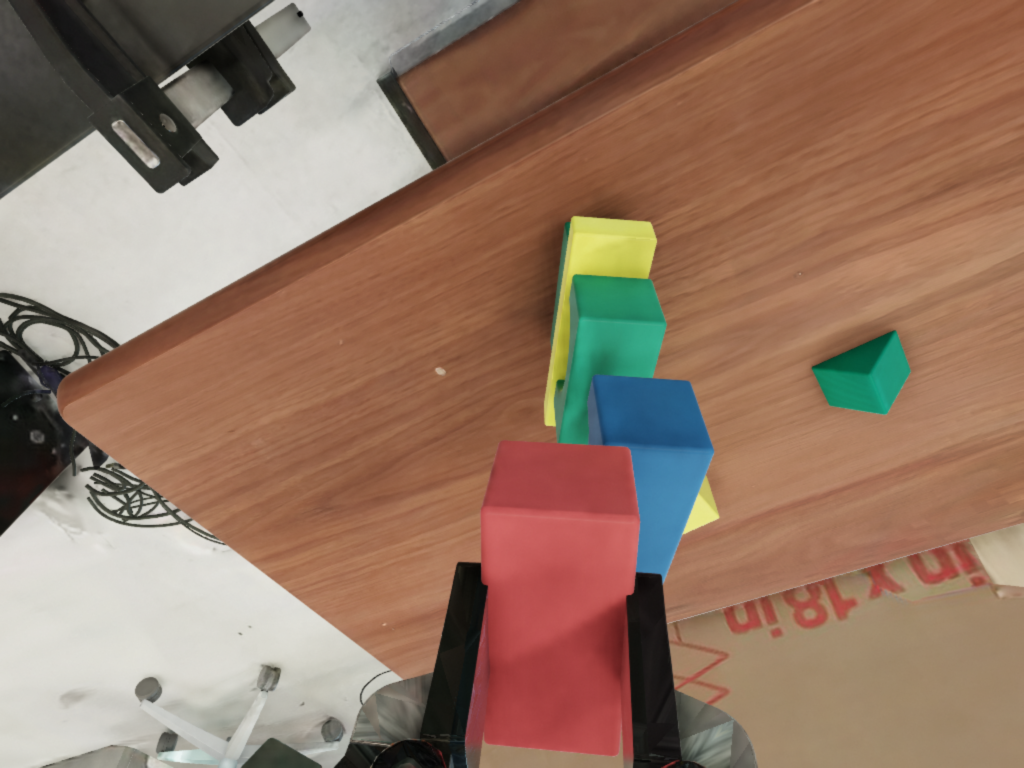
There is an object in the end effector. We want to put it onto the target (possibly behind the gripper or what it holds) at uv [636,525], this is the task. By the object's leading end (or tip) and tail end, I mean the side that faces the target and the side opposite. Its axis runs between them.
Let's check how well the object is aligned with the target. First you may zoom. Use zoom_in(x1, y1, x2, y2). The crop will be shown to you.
zoom_in(270, 250, 760, 740)
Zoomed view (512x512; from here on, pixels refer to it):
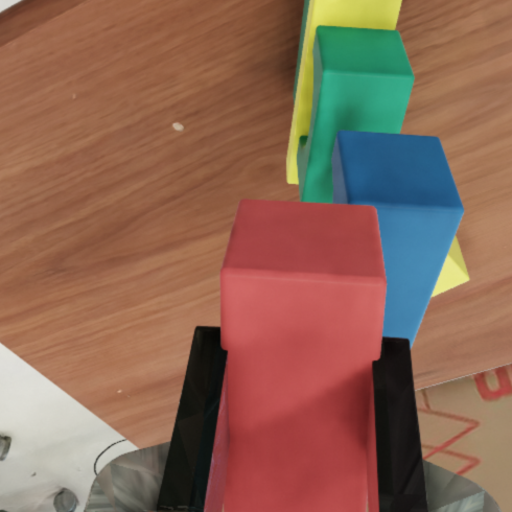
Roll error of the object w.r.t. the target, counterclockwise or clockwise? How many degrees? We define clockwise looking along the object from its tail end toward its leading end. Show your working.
Across its leading end, its midline runs from [239, 313] to [367, 322]
Matched to the target, that would run from [239, 308] to [366, 327]
So it's rolled about 6° counterclockwise
Final answer: Counterclockwise, 6°
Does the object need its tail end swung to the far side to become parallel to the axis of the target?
Yes
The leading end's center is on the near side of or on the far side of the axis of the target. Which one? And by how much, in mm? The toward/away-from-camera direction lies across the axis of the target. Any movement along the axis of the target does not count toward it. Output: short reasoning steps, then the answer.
Leading end at [302, 317], target at [382, 288]
Gap along the axis ≈ 20.9 mm
Pushed straight on, it lands at [297, 249]
Its miss has a component of 48.2 px to the near side
Scale that way ≈ 2.53 px/mm
Offset = 48.2 / 2.53 = 19.1 mm
Final answer: Near side, 19.1 mm
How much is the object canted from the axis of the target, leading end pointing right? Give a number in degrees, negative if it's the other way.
3
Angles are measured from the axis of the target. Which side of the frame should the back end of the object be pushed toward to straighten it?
Right
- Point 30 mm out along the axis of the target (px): [402, 390]
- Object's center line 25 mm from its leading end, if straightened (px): [310, 420]
